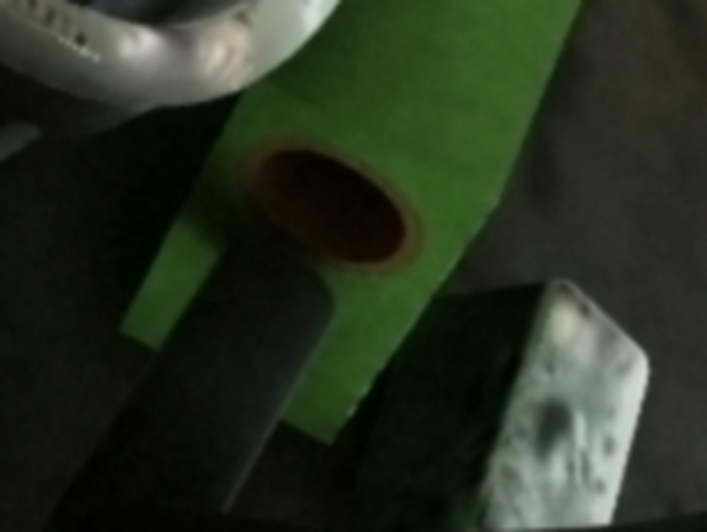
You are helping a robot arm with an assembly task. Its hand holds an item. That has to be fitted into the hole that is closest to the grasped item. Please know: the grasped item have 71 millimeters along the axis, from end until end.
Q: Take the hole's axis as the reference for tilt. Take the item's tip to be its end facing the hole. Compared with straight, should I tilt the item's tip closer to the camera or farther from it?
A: Farther from the camera.
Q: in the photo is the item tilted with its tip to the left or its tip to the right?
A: right
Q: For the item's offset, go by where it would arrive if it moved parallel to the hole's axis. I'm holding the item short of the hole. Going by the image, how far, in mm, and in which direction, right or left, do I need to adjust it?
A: 0.8 mm, right
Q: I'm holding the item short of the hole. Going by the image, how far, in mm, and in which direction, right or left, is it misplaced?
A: 0.8 mm, left
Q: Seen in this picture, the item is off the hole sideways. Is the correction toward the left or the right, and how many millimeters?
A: Toward the right, 0.8 mm
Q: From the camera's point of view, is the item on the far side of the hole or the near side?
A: The far side
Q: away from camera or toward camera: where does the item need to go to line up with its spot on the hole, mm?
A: toward camera, 9.3 mm
